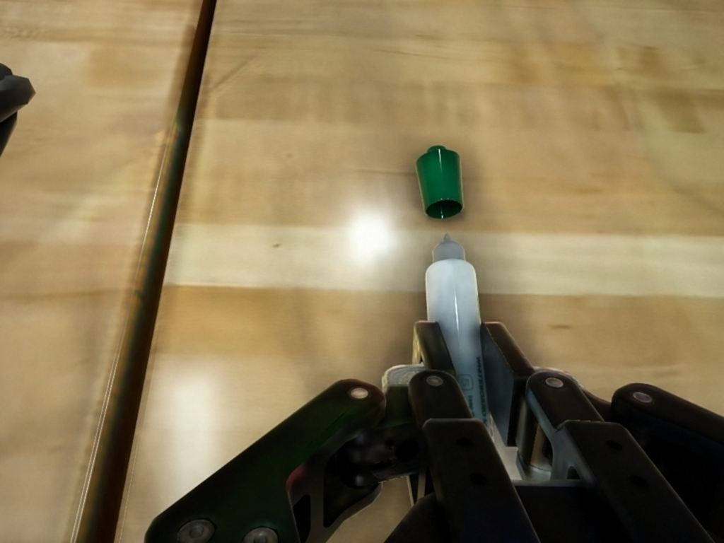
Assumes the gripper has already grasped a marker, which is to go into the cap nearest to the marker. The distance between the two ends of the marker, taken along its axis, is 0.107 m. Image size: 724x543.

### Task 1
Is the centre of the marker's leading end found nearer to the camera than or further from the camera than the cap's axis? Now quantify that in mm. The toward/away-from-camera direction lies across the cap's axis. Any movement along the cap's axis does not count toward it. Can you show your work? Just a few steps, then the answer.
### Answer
Leading end at (446,234), cap at (443,209)
Gap along the axis ≈ 12.0 mm
Pushed straight in, it lands at (443,206)
Its miss has a component of 2.9 px nearer to the camera
Scale that way ≈ 1.3 px/mm
Offset = 2.9 / 1.3 = 2.2 mm
Answer: Nearer, 2.2 mm
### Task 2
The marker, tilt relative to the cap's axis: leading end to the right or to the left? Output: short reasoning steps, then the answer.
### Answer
Leading end at (446,234)
50 mm back along its center line: (457,363)
If it were straight, that would be at (463,367)
The difference has a component of 6.0 px to the left
At about 3.08 px/mm, that's 6.0 / 3.08 = 1.9 mm
Its tail end leans asin(1.9 / 50) = 2° that way, so its leading end points to the right
Answer: Right
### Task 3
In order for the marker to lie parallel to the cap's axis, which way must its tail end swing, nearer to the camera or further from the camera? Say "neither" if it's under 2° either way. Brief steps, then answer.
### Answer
Leading end at (446,234)
50 mm back along its center line: (457,363)
If it were straight, that would be at (463,367)
The difference has a component of 3.3 px nearer to the camera
At about 0.66 px/mm, that's 3.3 / 0.66 = 5.0 mm
Its tail end leans asin(5.0 / 50) = 6° that way, so its leading end points further from the camera
Answer: Further
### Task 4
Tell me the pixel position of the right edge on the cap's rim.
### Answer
(461,206)
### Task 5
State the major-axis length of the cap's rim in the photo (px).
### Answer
36 px
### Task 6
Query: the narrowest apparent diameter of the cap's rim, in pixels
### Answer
18 px
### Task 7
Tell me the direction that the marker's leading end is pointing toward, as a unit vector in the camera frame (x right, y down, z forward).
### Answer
[0.01, -0.88, 0.48]
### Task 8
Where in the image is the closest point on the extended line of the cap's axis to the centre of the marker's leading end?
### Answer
(447,236)
